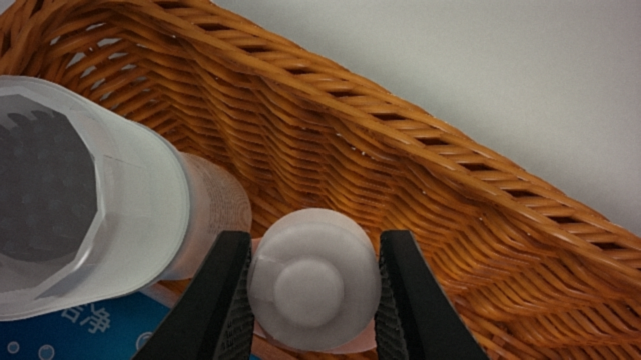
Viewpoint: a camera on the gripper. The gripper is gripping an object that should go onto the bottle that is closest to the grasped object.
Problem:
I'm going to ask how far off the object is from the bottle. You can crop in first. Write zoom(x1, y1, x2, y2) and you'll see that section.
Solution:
zoom(210, 50, 520, 360)
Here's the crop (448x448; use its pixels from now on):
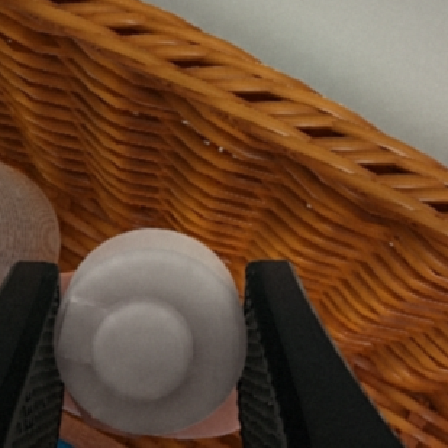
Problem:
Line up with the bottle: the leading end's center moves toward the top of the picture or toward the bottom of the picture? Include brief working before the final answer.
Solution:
Leading end at [152, 311], bottle at [128, 372]
Gap along the axis ≈ 6.0 mm
Pushed straight on, it lands at [154, 309]
Its miss has a component of 63.1 px toward the top of the picture
Scale that way ≈ 6.63 px/mm
Offset = 63.1 / 6.63 = 9.5 mm
Final answer: down
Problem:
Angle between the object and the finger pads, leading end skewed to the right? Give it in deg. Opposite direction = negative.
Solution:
1
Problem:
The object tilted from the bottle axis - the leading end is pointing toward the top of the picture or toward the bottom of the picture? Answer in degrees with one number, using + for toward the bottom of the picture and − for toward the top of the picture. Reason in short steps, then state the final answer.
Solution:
Leading end at [152, 311]
10 mm back along its center line: [150, 334]
If it were straight, that would be at [150, 315]
The difference has a component of 18.9 px toward the bottom of the picture
At about 7.53 px/mm, that's 18.9 / 7.53 = 2.5 mm
Its rear end leans asin(2.5 / 10) = 14° that way, so its leading end points toward the top of the picture
Final answer: -14
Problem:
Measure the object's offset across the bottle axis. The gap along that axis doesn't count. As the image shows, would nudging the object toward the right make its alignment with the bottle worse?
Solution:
Yes
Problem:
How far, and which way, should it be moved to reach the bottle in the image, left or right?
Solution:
3.9 mm left
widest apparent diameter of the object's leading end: 174 px
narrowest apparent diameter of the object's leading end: 166 px
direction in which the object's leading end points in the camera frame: [0.02, -0.16, 0.99]
